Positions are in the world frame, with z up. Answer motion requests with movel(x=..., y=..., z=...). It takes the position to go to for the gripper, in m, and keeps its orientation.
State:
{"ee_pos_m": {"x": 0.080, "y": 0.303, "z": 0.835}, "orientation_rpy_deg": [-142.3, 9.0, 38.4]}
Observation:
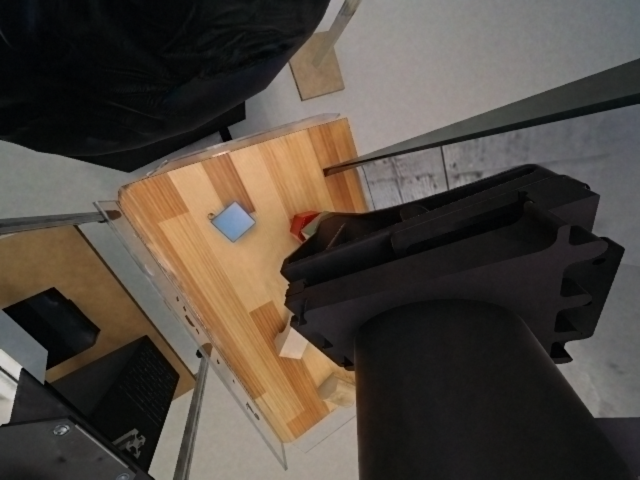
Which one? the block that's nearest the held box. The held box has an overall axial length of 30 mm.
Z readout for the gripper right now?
0.835 m
